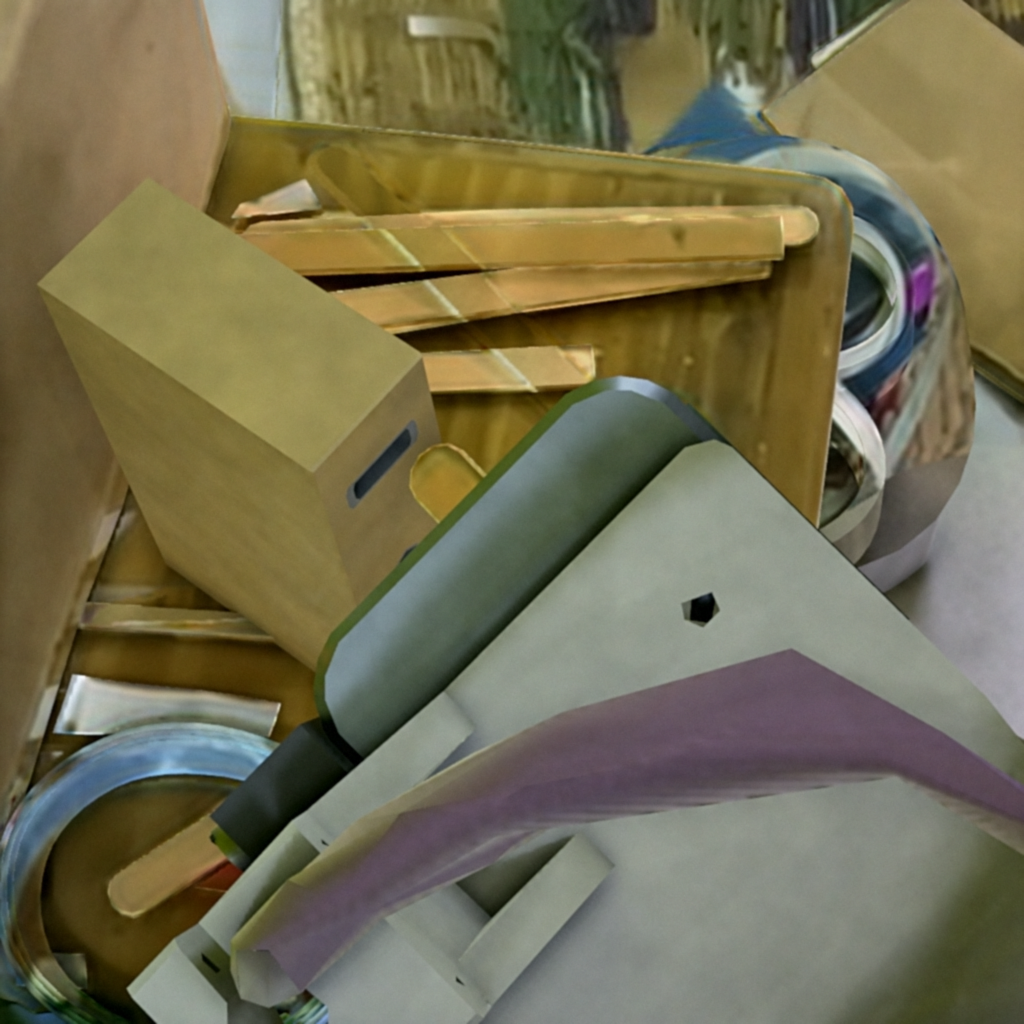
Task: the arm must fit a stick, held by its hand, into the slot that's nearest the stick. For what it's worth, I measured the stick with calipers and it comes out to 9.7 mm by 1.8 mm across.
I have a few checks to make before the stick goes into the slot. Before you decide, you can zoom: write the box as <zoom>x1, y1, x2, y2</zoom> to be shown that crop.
<zoom>240, 270, 490, 520</zoom>
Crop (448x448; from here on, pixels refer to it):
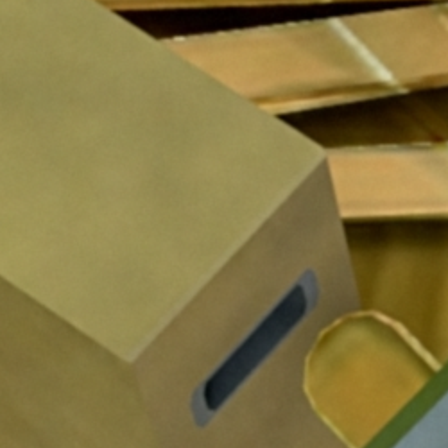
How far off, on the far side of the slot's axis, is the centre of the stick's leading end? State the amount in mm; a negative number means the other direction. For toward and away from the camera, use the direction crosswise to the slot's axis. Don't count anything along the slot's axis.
-9
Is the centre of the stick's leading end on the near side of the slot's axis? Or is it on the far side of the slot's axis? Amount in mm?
Near side, 9 mm
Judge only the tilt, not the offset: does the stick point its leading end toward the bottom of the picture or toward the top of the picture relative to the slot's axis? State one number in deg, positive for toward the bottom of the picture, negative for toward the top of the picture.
-12
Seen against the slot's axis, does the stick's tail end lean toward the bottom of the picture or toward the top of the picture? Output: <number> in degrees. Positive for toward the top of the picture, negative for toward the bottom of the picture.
-12
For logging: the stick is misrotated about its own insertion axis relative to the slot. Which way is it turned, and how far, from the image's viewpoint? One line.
counterclockwise 26 degrees
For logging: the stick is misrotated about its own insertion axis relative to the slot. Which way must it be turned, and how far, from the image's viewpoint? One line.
clockwise 26 degrees
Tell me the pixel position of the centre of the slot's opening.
[255, 348]
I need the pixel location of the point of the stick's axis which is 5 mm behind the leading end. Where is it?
[364, 374]
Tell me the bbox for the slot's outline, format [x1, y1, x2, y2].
[201, 279, 308, 416]
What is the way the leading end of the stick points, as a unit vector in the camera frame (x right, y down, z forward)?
[-0.65, -0.68, 0.34]
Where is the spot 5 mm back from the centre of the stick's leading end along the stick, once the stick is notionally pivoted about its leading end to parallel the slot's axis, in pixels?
[372, 364]
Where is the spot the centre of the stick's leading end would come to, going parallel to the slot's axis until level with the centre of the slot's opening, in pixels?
[245, 279]
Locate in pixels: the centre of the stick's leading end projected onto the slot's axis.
[333, 400]
